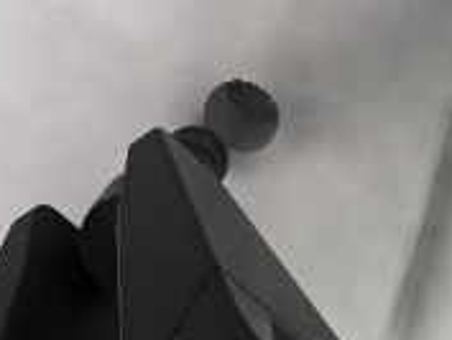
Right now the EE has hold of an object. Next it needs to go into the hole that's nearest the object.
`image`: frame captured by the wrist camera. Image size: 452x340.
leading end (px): [195, 157]
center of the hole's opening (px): [241, 116]
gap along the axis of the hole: 2.2 mm
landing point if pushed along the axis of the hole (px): [201, 149]
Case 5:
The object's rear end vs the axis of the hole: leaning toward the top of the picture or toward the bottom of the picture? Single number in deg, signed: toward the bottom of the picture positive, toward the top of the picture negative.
-5
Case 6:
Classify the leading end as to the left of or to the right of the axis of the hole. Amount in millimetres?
4.8 mm left
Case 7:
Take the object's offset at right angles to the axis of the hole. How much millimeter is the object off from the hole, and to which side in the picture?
4.8 mm to the left
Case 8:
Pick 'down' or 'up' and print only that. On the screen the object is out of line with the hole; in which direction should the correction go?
up
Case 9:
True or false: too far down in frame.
True
